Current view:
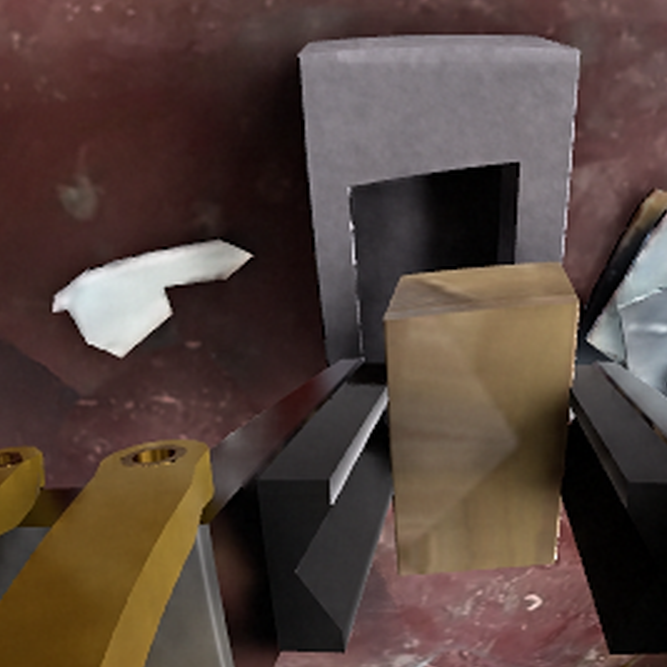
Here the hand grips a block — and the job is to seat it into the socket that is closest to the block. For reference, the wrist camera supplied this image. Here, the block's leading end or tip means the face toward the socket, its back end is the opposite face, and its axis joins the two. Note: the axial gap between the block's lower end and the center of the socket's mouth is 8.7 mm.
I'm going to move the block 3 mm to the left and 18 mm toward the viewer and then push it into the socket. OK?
No. Tilt the block's back end 7° to the right and 12° away from the viewer, pivoting on its leading end. Then make that move, and guide it straight in.

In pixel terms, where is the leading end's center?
[477, 386]

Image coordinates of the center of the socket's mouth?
[435, 295]

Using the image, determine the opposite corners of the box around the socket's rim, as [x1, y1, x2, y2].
[349, 161, 519, 413]

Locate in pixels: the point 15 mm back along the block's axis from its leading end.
[478, 418]

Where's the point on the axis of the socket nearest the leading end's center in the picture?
[440, 314]

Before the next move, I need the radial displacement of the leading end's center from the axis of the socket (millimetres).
19
